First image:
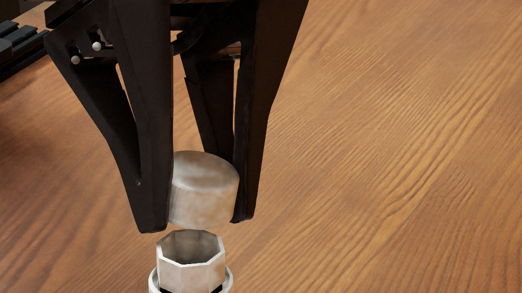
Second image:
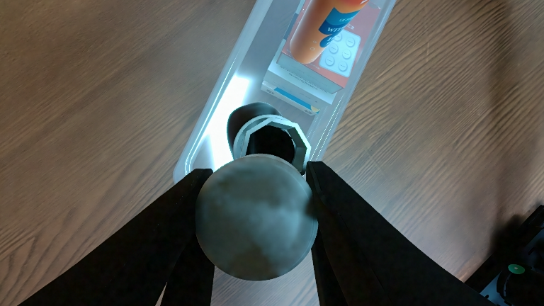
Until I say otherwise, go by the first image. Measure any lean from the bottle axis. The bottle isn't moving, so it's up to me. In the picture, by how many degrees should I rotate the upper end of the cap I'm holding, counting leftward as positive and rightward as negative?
10°

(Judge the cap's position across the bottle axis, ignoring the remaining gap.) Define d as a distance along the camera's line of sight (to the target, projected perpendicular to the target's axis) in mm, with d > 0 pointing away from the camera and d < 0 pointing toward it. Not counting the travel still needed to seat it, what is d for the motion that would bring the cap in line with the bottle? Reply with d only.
-15.8

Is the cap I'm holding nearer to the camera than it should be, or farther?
It's farther than it should be.

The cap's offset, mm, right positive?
0.7 mm
